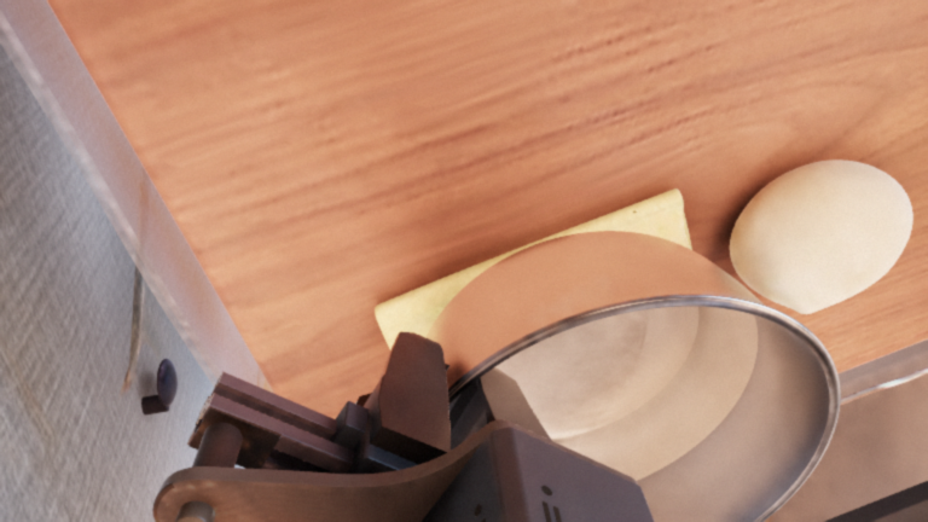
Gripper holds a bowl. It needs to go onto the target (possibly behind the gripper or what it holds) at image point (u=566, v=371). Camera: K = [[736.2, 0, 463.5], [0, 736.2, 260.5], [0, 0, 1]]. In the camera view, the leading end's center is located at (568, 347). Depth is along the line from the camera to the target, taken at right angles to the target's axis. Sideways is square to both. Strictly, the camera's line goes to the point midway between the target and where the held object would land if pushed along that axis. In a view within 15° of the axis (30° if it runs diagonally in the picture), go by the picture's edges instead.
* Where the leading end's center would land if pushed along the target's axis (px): (549, 313)
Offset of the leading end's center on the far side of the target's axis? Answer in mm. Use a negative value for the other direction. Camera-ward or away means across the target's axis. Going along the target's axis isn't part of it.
-26.1
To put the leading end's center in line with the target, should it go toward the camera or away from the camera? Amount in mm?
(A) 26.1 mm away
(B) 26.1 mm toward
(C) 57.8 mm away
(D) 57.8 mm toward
A
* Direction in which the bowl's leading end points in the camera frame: [-0.17, -0.59, 0.79]
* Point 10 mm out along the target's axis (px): (575, 389)
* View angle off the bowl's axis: 47 degrees
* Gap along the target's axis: 20.1 mm
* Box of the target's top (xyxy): [370, 192, 725, 519]
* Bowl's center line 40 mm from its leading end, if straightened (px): (617, 433)
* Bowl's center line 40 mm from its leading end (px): (610, 449)
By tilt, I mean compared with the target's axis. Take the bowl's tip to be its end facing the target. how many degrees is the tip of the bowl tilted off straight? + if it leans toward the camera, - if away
+6°
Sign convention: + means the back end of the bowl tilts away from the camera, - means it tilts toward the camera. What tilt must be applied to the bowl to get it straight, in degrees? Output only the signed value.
-6
